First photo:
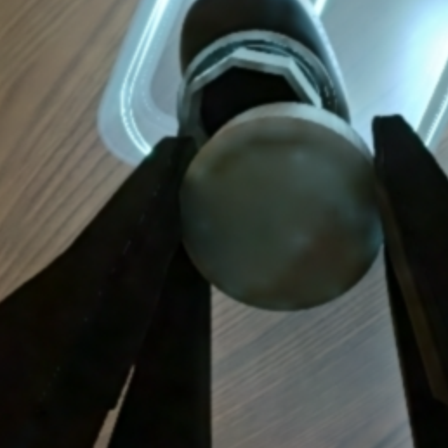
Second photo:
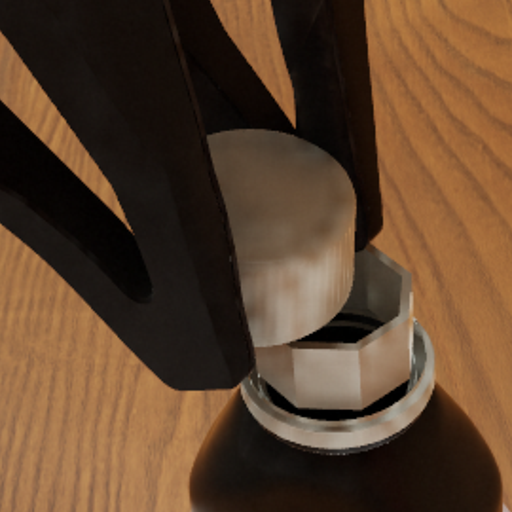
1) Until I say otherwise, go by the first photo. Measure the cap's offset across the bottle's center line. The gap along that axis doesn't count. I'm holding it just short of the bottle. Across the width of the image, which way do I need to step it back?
To the left.
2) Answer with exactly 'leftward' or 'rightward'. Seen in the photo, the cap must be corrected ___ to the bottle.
leftward
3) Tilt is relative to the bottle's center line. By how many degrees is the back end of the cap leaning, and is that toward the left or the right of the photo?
2.6°, toward the left.
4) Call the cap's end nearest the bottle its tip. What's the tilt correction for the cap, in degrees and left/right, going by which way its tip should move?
2.6° left
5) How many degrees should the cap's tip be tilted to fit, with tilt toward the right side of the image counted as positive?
-2.6°
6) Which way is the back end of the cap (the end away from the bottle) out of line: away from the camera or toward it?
Toward it
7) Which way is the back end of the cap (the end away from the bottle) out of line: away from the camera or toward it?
Toward it
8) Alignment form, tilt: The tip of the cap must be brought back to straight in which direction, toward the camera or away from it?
The tip must be brought back 5.1° toward the camera.
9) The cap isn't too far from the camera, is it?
Yes, it is.
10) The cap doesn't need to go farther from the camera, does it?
No, it doesn't.
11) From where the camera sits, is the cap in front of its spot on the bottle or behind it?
behind
